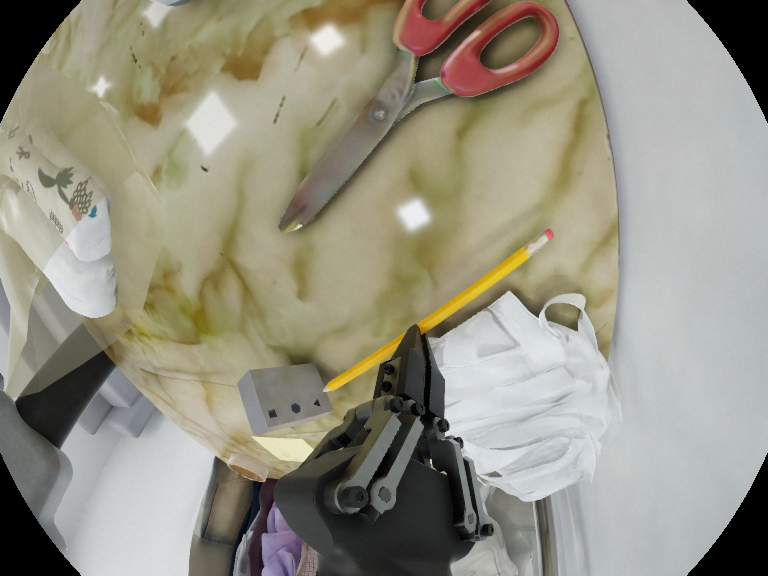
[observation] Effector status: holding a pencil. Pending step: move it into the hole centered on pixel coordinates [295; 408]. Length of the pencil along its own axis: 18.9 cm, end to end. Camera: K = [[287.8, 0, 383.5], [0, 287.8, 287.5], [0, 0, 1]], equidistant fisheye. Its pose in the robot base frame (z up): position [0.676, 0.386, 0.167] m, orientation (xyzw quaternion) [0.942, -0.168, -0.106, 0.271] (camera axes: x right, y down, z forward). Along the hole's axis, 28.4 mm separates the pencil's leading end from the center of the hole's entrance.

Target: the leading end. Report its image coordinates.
[322, 391]
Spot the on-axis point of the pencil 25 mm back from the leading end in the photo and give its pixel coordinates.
[344, 378]
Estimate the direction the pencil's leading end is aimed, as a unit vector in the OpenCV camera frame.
[-0.74, 0.58, 0.35]
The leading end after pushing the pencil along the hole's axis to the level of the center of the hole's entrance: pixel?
[304, 403]
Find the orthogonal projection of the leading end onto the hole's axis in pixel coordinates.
[313, 397]
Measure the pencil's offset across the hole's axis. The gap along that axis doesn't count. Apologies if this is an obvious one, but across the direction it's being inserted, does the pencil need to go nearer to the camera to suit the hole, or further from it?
nearer
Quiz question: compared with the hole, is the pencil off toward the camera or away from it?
Away from it
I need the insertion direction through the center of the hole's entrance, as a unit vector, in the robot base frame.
[-0.90, -0.43, 0.00]
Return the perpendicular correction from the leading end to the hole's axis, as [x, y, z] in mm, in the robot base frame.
[-2.3, 4.8, 8.4]
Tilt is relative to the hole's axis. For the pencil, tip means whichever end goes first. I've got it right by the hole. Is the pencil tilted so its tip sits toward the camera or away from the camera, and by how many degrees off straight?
Tip toward the camera, 8°
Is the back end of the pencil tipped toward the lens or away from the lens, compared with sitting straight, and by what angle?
Away from the lens, 8°
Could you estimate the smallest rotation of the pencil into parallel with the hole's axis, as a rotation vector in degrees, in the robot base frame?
[3, -5, 5]
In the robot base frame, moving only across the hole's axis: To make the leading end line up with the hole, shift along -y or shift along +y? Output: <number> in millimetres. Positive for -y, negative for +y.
-4.8
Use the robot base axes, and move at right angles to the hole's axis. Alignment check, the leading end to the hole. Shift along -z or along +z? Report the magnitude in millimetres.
8.4 mm +z
